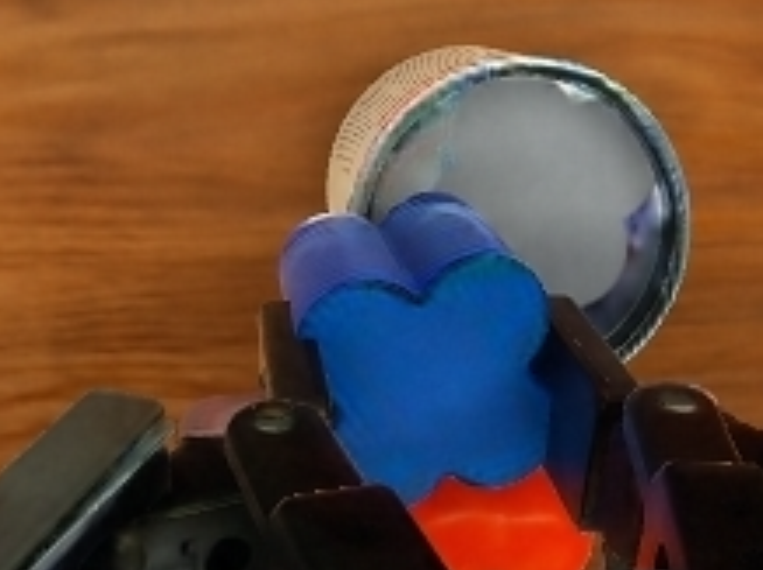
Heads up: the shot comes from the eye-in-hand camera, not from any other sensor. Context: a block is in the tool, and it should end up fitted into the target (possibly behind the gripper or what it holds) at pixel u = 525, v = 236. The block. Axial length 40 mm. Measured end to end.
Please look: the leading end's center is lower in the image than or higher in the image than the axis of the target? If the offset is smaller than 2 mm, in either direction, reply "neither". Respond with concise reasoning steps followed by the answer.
Leading end at (391, 301), target at (525, 236)
Gap along the axis ≈ 2.7 mm
Pushed straight in, it lands at (389, 297)
Its miss has a component of 61.9 px toward the bottom of the picture
Scale that way ≈ 5.46 px/mm
Offset = 61.9 / 5.46 = 11.3 mm
Answer: lower

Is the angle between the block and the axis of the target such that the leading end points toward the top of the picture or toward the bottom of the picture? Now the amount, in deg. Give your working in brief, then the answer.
Leading end at (391, 301)
30 mm back along its center line: (422, 364)
If it were straight, that would be at (416, 354)
The difference has a component of 10.1 px toward the bottom of the picture
At about 6.33 px/mm, that's 10.1 / 6.33 = 1.6 mm
Its back end leans asin(1.6 / 30) = 3° that way, so its leading end points toward the top of the picture
Answer: up, 3°
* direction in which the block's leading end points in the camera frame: [-0.04, -0.32, 0.95]
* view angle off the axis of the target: 18°
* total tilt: 4°
